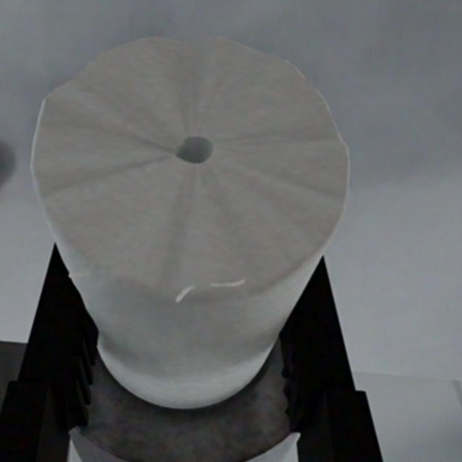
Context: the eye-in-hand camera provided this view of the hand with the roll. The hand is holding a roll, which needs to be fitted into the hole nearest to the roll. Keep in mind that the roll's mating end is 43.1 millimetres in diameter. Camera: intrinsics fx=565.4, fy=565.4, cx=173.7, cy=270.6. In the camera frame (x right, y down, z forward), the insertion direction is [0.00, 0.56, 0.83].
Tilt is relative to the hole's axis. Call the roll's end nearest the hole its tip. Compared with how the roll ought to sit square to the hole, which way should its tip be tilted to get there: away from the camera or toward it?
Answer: Toward it
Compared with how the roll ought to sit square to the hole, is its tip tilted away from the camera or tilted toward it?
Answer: Away from the camera
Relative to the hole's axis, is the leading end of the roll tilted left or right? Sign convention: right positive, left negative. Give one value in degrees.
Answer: -1
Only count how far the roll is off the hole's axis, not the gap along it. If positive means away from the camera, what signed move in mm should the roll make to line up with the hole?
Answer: +2 mm
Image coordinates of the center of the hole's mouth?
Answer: (184, 319)
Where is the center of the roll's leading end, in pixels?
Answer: (183, 319)
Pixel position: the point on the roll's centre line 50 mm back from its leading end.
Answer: (189, 213)
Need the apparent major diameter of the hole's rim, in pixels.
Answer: 191 px
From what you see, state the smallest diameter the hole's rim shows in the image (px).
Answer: 168 px
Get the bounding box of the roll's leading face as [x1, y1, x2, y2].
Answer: [94, 240, 272, 409]
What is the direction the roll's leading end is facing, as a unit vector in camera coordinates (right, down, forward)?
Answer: [-0.01, 0.42, 0.91]
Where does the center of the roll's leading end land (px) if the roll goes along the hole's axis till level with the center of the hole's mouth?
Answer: (183, 327)
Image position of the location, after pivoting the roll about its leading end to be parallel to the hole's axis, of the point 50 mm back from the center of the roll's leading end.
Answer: (188, 175)
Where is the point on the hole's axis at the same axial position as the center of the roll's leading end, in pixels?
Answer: (184, 311)
